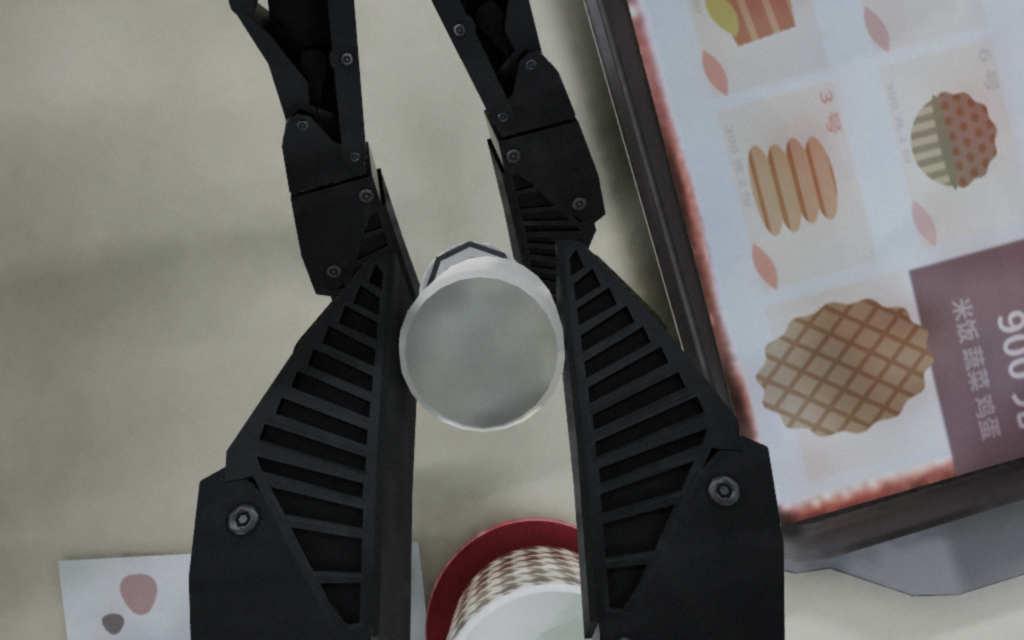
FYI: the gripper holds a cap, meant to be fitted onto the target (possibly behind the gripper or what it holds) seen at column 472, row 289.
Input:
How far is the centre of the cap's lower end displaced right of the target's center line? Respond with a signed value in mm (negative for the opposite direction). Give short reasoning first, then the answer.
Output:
Leading end at [488, 327], target at [472, 289]
Gap along the axis ≈ 34.2 mm
Pushed straight on, it lands at [487, 328]
Its miss has a component of 14.3 px right
Scale that way ≈ 3.83 px/mm
Offset = 14.3 / 3.83 = 3.7 mm
=> 3.7
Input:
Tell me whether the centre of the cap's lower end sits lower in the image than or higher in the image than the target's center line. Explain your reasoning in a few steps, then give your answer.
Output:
Leading end at [488, 327], target at [472, 289]
Gap along the axis ≈ 34.2 mm
Pushed straight on, it lands at [487, 328]
Its miss has a component of 38.8 px down in the image
Scale that way ≈ 3.83 px/mm
Offset = 38.8 / 3.83 = 10.1 mm
=> lower
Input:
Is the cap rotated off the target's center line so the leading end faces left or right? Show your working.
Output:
Leading end at [488, 327]
20 mm back along its center line: [483, 346]
If it were straight, that would be at [489, 326]
The difference has a component of 6.3 px left
At about 5.37 px/mm, that's 6.3 / 5.37 = 1.2 mm
Its tail end leans asin(1.2 / 20) = 3° that way, so its leading end points right
=> right
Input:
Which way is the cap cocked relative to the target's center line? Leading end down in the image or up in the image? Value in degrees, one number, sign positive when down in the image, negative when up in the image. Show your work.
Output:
Leading end at [488, 327]
20 mm back along its center line: [483, 346]
If it were straight, that would be at [489, 326]
The difference has a component of 20.2 px down in the image
At about 5.37 px/mm, that's 20.2 / 5.37 = 3.8 mm
Its tail end leans asin(3.8 / 20) = 11° that way, so its leading end points up in the image
=> -11
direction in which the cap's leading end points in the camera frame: [0.02, -0.17, 0.99]
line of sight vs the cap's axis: 11°
